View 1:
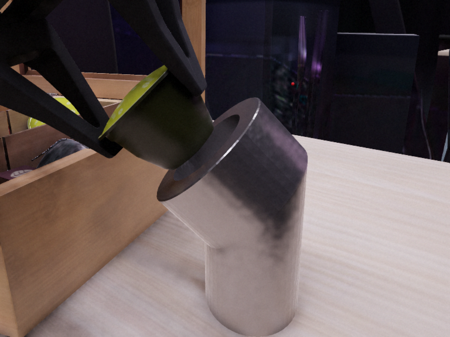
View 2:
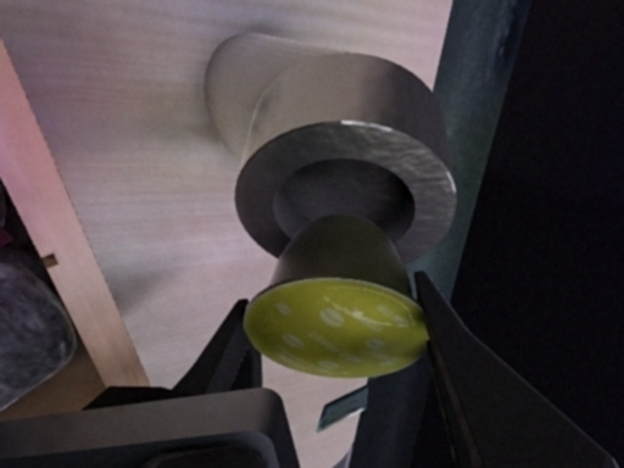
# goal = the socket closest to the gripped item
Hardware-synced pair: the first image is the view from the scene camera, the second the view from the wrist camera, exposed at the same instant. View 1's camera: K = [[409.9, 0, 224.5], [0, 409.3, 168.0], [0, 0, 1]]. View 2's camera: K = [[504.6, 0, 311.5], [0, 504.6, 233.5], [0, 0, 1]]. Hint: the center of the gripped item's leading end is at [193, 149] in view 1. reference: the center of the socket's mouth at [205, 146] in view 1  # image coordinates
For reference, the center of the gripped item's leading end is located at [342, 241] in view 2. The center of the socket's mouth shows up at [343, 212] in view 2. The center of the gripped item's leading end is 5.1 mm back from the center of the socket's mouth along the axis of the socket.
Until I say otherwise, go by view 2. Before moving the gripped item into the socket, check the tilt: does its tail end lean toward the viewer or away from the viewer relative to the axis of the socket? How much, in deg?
0.7 degrees toward

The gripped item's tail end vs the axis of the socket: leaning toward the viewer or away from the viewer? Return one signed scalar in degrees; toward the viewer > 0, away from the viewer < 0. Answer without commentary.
0.7

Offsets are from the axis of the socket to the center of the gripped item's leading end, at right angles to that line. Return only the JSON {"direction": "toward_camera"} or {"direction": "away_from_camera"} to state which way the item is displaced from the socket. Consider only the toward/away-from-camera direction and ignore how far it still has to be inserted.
{"direction": "away_from_camera"}

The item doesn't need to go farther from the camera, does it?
No, it doesn't.
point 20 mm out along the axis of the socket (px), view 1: [177, 118]
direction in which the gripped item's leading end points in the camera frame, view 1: [0.68, 0.68, 0.28]
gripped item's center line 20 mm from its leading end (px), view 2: [339, 291]
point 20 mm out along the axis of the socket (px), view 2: [341, 261]
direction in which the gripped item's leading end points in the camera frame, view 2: [0.08, -0.74, 0.66]
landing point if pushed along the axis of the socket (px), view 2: [342, 230]
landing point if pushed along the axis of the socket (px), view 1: [200, 156]

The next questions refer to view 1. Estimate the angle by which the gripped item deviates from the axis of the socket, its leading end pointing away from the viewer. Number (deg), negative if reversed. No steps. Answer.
-0.9
